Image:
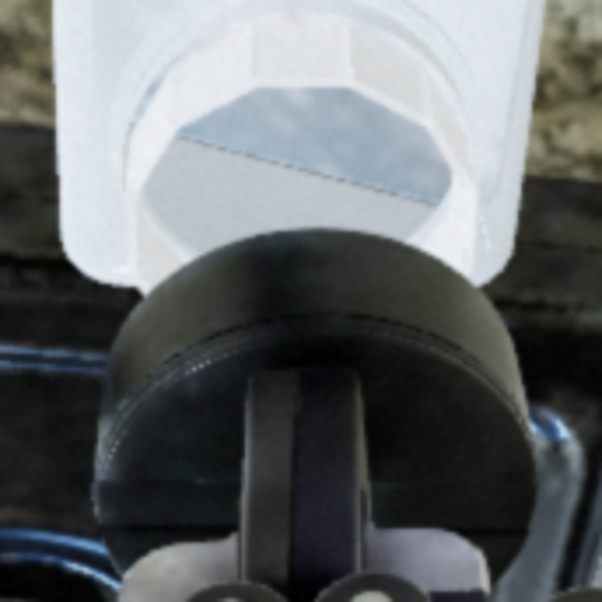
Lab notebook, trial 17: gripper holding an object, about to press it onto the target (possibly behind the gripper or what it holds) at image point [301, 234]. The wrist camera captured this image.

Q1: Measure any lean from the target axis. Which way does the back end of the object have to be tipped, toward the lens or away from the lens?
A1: Toward the lens
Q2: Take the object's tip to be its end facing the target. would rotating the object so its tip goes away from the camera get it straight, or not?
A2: yes
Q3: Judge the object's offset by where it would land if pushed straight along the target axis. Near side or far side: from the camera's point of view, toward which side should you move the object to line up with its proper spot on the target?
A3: Near side
